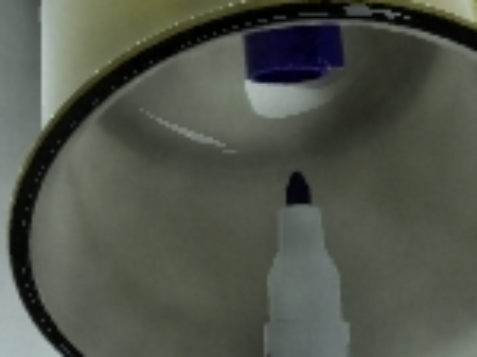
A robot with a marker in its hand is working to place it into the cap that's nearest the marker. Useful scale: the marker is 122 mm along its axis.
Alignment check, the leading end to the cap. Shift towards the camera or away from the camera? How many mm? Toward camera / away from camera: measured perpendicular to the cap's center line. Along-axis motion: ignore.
Unclear from this view: probably between 3.0 mm away and 16.0 mm away. I'd look again from closer, or from another side.
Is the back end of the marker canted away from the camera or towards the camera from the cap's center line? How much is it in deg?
12° towards
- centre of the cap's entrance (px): [288, 76]
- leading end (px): [296, 171]
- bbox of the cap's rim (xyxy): [252, 68, 323, 83]
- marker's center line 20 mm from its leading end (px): [303, 277]
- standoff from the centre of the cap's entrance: 19.7 mm
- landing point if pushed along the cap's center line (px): [287, 67]
